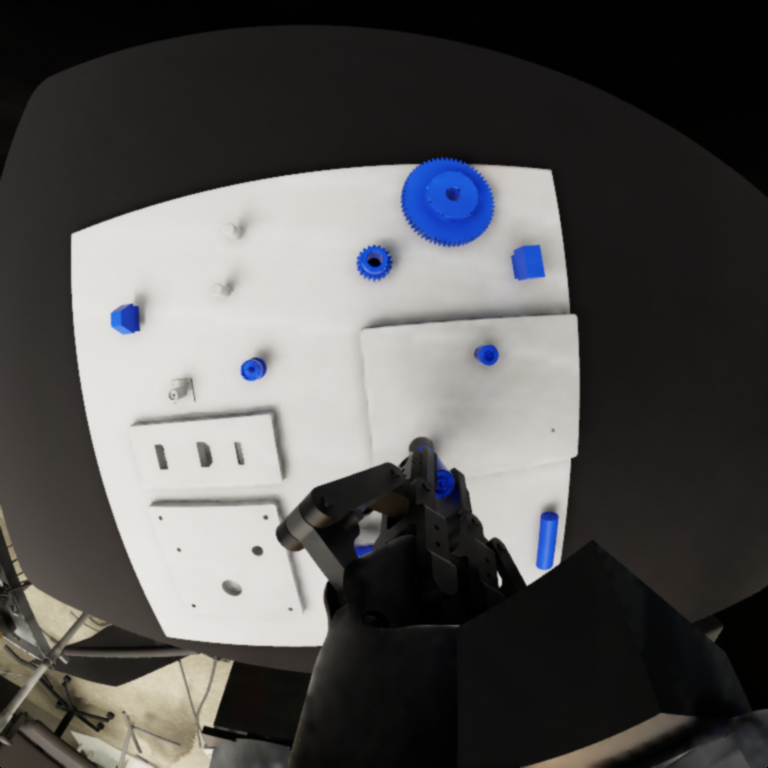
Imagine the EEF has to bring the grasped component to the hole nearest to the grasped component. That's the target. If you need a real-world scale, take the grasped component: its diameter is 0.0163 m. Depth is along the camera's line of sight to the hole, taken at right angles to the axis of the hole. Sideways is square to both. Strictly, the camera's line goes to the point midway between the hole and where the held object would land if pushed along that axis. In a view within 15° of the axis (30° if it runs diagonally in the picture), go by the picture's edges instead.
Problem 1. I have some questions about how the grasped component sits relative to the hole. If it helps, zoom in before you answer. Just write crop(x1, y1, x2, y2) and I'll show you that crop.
crop(380, 400, 480, 500)
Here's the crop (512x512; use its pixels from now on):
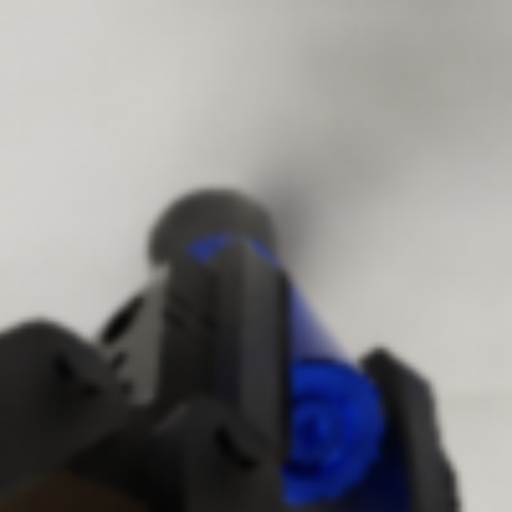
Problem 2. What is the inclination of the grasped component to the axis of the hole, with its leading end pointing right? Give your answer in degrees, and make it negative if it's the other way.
-3
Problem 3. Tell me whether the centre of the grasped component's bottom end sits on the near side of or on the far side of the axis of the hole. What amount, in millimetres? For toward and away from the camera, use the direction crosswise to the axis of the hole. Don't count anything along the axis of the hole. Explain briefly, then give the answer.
Leading end at (221, 294), hole at (213, 251)
Gap along the axis ≈ 2.1 mm
Pushed straight in, it lands at (218, 289)
Its miss has a component of 36.2 px to the far side
Scale that way ≈ 7.24 px/mm
Offset = 36.2 / 7.24 = 5.0 mm
Answer: far side, 5.0 mm
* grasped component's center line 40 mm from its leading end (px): (292, 404)
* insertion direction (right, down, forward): [-0.06, -0.15, 0.99]
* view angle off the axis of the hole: 21°
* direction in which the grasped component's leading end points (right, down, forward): [-0.09, -0.11, 0.99]
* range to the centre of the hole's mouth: 24.5 cm
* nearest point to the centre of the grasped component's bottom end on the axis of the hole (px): (215, 256)
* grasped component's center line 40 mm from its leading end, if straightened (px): (280, 418)
